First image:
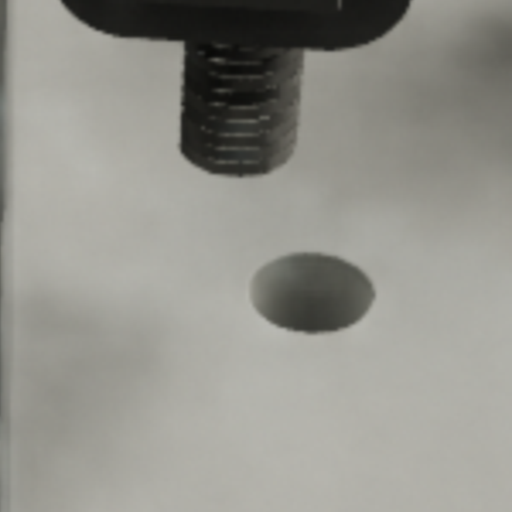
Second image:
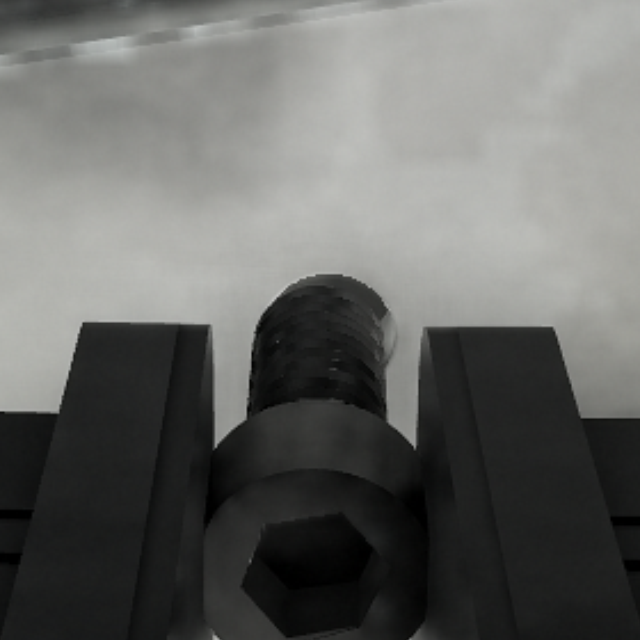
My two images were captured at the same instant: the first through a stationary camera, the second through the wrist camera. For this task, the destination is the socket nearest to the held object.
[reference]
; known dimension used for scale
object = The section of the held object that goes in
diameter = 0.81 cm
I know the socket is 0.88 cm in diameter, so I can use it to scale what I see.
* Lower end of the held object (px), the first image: (237, 148)
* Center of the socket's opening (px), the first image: (310, 291)
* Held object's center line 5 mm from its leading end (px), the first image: (240, 94)
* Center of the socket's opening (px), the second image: (329, 335)
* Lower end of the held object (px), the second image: (318, 343)
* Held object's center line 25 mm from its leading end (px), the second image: (314, 545)
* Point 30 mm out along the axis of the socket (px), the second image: (314, 548)
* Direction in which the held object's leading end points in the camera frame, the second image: [0.02, -0.39, 0.92]
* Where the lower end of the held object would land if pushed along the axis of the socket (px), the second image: (325, 258)
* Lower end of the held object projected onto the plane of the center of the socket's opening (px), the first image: (232, 286)

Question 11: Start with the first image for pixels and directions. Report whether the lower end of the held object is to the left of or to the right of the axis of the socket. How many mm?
Left, 5.7 mm

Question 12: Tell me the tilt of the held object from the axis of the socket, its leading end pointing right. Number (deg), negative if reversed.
-1.0

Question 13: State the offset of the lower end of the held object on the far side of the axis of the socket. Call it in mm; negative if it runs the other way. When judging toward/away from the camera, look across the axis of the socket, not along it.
0.0

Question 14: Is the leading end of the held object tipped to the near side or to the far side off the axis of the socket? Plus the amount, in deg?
Near side, 1.4°

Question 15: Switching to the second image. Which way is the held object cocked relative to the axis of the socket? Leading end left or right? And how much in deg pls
Left, 1.5°
